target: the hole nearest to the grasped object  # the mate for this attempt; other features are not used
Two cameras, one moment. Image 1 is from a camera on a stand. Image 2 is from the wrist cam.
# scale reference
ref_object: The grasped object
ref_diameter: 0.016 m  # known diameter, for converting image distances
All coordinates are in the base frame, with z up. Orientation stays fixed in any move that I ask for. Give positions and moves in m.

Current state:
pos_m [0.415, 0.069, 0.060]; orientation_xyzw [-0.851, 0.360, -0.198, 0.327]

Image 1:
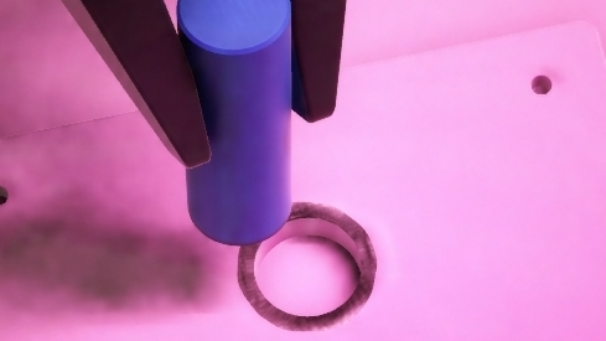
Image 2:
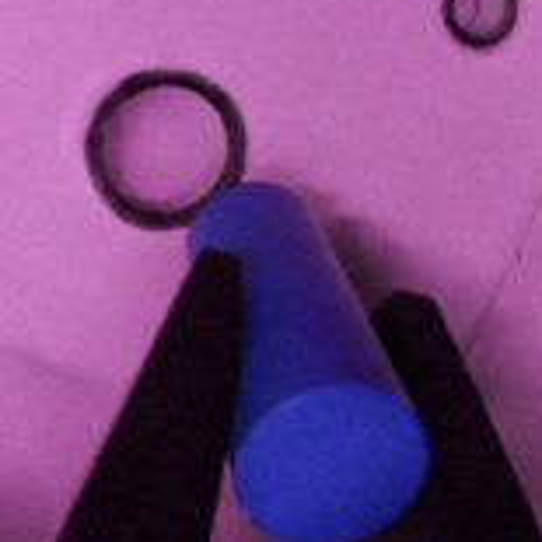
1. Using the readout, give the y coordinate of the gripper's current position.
0.069
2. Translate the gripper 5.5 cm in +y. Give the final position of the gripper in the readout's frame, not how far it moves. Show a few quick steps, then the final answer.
Now at [0.415, 0.069, 0.060]
Move by [0.000, 0.055, 0.000]
x: 0.415 + 0.000 = 0.415
y: 0.069 + 0.055 = 0.124
z: 0.060 + 0.000 = 0.060
So: [0.415, 0.124, 0.060]
